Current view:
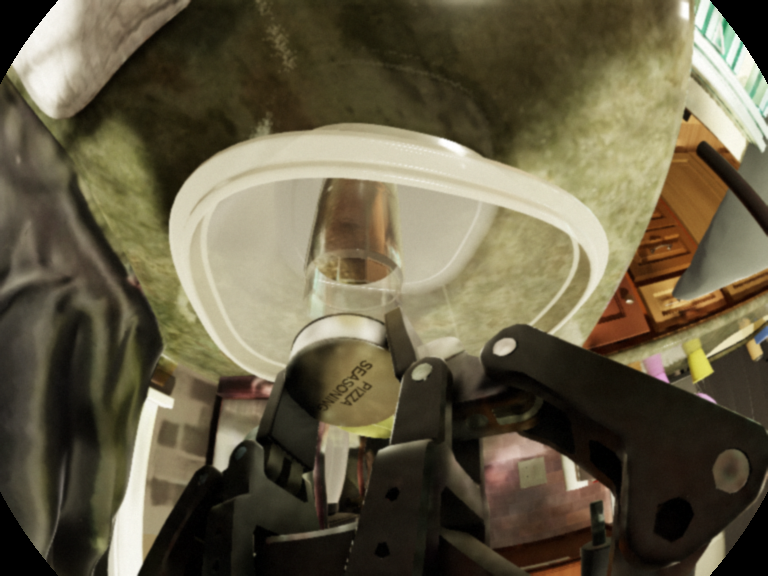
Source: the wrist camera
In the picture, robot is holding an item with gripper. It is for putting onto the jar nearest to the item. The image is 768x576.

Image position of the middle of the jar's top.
(352, 310)

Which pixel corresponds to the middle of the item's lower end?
(349, 362)

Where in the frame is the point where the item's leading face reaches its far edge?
(347, 402)

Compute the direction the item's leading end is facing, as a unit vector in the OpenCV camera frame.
[-0.06, -0.43, 0.90]

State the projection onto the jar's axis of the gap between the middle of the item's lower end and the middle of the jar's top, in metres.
0.0173 m

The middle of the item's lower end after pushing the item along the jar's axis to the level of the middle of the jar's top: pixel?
(350, 323)

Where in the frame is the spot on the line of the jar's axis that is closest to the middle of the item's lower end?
(350, 352)

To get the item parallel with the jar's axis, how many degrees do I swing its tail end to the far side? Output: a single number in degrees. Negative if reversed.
+28

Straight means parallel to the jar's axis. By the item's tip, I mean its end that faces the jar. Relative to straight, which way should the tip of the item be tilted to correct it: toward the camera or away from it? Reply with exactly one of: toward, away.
toward

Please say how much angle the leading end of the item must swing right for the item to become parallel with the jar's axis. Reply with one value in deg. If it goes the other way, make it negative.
-1

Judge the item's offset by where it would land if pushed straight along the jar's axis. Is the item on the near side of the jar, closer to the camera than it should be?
No

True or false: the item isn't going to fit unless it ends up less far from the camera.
True

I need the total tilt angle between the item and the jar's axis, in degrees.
28°
